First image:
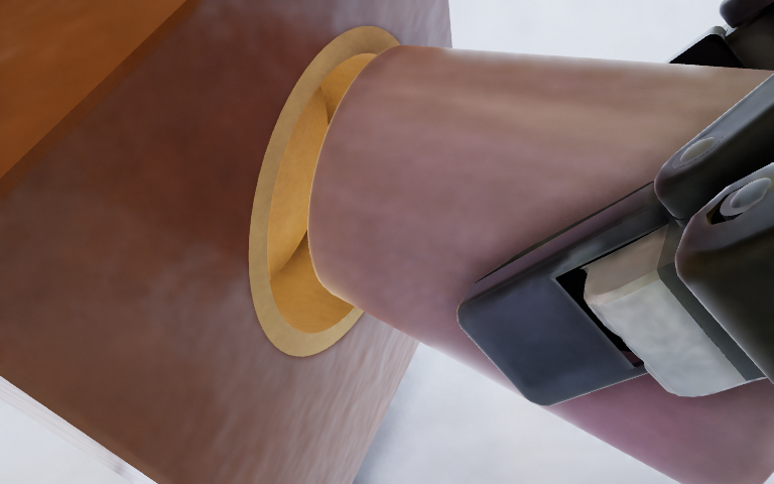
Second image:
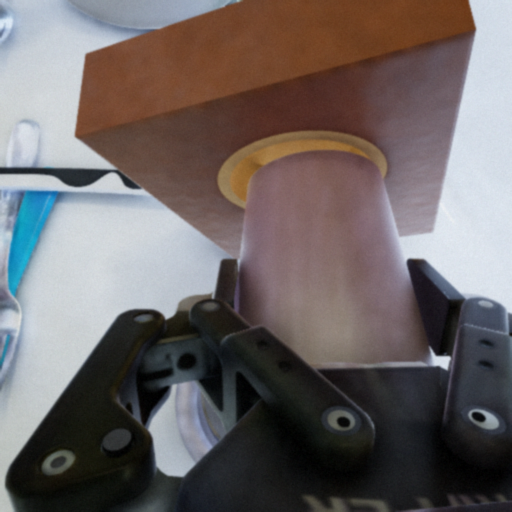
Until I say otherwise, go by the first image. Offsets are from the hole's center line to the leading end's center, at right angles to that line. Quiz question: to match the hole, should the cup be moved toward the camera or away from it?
Toward it

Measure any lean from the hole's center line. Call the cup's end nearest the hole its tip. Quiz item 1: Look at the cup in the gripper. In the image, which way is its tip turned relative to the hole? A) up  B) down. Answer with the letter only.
A

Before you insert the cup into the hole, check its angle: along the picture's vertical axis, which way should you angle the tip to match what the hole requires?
Down

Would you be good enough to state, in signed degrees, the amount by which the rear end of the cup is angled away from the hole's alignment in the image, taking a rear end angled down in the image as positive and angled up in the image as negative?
+2°

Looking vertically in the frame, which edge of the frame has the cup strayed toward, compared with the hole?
The top edge

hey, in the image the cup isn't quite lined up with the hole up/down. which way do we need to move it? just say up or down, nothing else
down

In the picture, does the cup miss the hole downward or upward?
It misses upward in the picture.
